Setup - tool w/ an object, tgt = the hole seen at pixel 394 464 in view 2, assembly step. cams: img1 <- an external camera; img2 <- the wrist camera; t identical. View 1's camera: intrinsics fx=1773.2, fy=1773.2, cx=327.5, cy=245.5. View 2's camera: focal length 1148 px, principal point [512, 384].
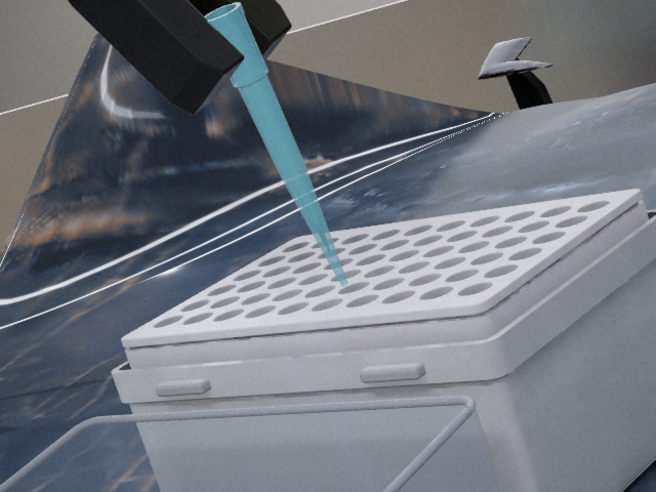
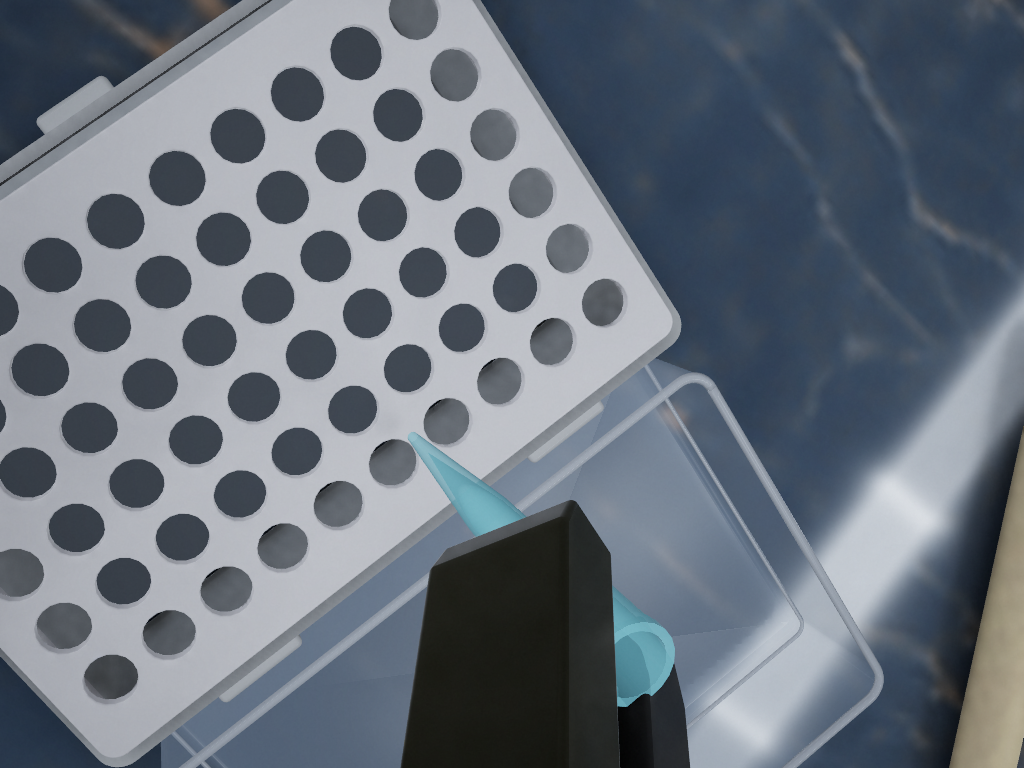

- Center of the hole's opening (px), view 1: [327, 304]
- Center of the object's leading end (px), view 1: [344, 284]
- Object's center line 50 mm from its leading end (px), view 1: [257, 91]
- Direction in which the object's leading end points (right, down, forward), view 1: [0.39, 0.85, 0.35]
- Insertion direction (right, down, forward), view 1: [0.30, 0.93, 0.20]
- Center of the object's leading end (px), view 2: [412, 436]
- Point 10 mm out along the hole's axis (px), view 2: [406, 479]
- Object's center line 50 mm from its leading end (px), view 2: [553, 579]
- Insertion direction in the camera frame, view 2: [-0.28, -0.16, 0.95]
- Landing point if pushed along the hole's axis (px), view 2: [408, 432]
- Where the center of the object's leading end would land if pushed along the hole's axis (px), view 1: [349, 298]

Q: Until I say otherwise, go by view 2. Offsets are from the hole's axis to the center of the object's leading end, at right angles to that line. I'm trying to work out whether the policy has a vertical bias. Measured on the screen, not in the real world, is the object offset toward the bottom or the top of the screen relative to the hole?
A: Top

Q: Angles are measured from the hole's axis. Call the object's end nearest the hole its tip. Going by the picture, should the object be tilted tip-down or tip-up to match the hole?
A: tip-down

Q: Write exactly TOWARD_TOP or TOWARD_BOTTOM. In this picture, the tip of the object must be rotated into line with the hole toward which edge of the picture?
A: TOWARD_BOTTOM

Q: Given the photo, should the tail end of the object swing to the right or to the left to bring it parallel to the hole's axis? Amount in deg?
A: Left, 7°

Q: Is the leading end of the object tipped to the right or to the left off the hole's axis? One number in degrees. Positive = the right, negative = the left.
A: -7

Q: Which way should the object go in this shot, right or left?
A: It should go left.

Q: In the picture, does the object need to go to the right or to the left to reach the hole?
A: It needs to go to the left.
